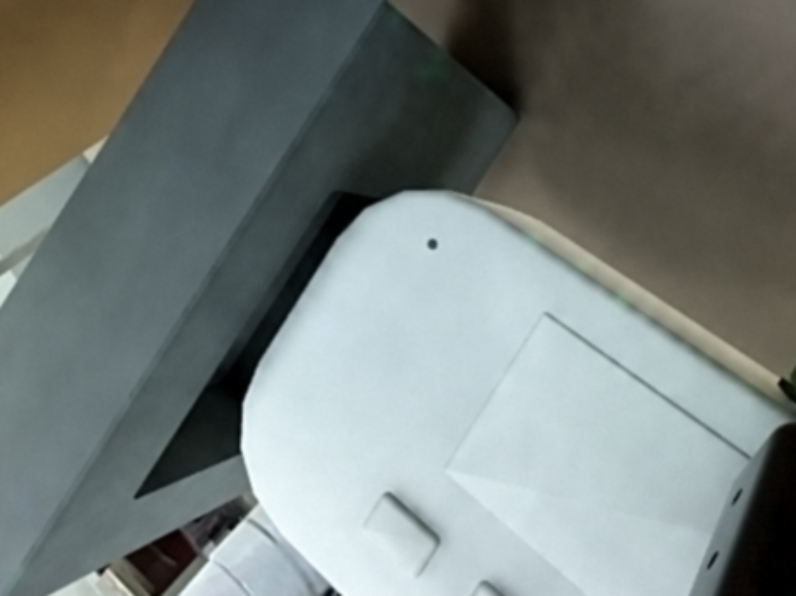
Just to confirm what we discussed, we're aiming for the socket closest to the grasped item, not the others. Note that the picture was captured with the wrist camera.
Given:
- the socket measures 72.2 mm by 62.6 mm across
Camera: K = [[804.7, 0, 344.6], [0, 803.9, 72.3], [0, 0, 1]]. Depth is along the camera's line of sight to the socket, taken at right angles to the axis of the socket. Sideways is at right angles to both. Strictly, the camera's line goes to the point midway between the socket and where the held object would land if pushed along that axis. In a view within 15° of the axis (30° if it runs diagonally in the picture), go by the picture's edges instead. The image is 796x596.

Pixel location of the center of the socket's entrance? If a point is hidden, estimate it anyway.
(301, 333)

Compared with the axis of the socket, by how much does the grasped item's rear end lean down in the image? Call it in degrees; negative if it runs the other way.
-0.8

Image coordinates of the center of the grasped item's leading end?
(353, 293)

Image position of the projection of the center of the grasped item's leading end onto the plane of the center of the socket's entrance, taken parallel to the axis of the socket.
(336, 279)

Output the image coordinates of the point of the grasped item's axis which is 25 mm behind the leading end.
(444, 366)

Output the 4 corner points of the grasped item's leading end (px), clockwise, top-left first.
(355, 204), (441, 218), (352, 359), (235, 395)

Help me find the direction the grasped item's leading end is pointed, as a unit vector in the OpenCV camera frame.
[-0.76, -0.49, 0.43]

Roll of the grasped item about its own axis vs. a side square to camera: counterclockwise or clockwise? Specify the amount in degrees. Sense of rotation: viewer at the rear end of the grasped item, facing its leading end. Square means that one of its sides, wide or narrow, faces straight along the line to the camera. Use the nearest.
14.9° counterclockwise
